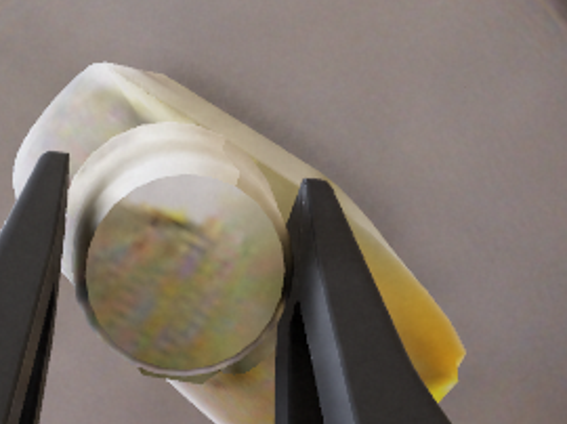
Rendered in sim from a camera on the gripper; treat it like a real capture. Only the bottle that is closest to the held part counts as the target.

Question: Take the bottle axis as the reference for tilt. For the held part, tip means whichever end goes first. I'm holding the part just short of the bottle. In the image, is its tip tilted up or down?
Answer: Up
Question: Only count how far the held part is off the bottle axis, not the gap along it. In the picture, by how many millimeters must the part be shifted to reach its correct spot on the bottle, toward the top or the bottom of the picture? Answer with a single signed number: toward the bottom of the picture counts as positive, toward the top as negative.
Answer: +15 mm
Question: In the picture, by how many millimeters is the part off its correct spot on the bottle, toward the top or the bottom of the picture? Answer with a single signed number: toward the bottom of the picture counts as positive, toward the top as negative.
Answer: -15 mm
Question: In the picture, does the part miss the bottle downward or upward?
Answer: It misses upward in the picture.
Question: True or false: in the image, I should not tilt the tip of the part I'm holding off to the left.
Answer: True
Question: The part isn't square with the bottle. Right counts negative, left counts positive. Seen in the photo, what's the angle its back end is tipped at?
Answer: -10°
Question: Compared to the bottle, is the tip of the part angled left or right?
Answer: Left.
